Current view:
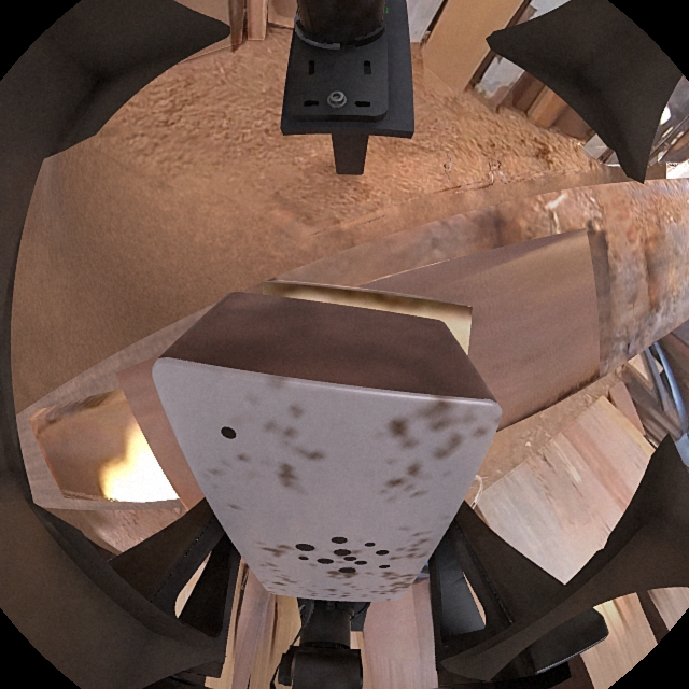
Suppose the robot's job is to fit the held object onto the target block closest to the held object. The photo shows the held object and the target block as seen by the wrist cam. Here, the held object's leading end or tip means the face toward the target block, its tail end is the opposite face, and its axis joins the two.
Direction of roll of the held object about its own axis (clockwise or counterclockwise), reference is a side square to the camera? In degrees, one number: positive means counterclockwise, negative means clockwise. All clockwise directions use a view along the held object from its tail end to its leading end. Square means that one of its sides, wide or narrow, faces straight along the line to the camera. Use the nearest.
2
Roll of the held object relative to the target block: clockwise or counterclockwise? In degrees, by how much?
Clockwise, 1°
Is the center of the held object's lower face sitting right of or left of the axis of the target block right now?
Left
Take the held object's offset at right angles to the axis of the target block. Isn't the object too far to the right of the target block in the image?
No
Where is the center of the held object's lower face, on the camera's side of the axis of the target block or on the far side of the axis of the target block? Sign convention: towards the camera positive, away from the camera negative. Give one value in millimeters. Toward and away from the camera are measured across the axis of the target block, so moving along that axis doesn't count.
8.6
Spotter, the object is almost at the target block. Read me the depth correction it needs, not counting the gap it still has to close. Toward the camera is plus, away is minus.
-8.6 mm
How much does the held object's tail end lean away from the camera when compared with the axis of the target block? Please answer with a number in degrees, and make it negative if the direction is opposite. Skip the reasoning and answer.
13
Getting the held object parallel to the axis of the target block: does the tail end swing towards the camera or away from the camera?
Towards
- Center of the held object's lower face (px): x=335, y=464
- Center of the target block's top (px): x=365, y=426
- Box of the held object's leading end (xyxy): [223, 295, 443, 538]
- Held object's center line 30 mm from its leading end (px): x=332, y=537
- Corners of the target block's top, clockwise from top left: x=261, y=284, x=473, y=289, x=436, y=517, x=282, y=517
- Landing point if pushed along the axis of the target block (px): x=339, y=412
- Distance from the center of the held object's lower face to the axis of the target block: 15.5 mm
